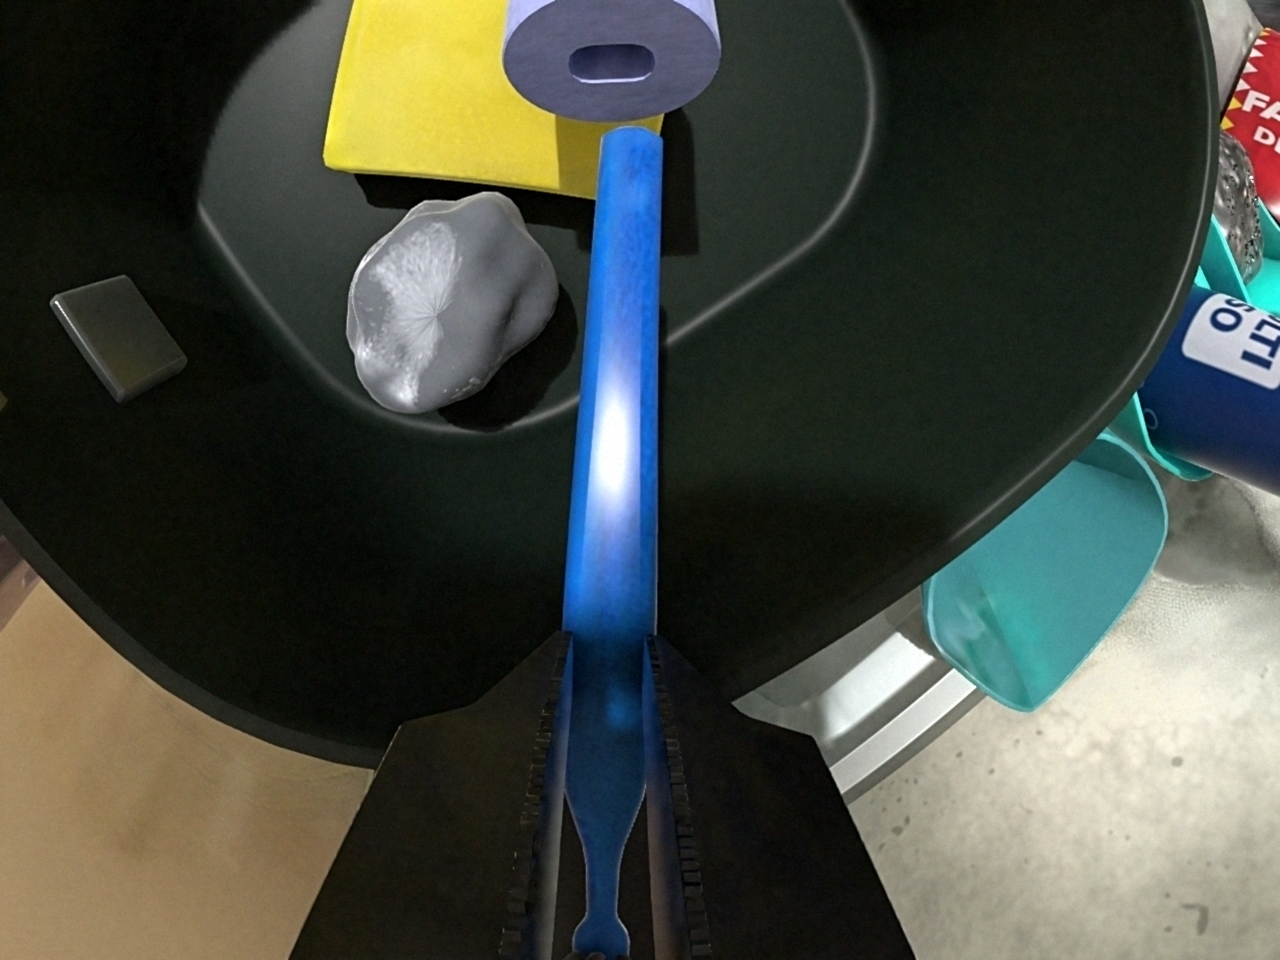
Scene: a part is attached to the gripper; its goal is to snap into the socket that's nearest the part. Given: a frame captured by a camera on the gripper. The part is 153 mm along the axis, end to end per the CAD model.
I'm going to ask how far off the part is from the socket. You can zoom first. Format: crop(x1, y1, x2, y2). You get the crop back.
crop(450, 0, 810, 360)
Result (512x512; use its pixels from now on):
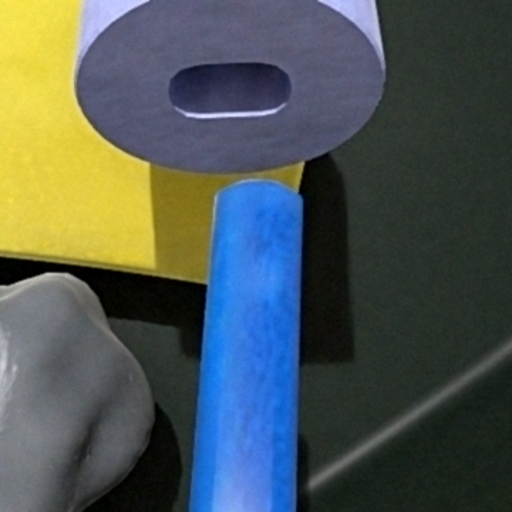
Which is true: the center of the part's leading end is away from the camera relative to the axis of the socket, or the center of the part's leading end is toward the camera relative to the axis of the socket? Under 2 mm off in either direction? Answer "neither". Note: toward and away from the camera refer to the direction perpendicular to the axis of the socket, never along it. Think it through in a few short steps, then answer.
Leading end at (259, 188), socket at (229, 90)
Gap along the axis ≈ 13.8 mm
Pushed straight in, it lands at (255, 92)
Its miss has a component of 3.0 px away from the camera
Scale that way ≈ 5.63 px/mm
Offset = 3.0 / 5.63 = 0.5 mm
Answer: neither
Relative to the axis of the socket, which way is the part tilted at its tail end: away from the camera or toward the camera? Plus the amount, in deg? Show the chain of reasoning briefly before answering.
Leading end at (259, 188)
30 mm back along its center line: (246, 462)
If it were straight, that would be at (270, 456)
The difference has a component of 7.3 px away from the camera
At about 3.13 px/mm, that's 7.3 / 3.13 = 2.3 mm
Its tail end leans asin(2.3 / 30) = 4° that way, so its leading end points toward the camera
Answer: away, 4°
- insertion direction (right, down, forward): [-0.04, -1.00, 0.04]
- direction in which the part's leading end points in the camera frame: [0.04, -1.00, -0.04]
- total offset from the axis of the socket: 2.8 mm
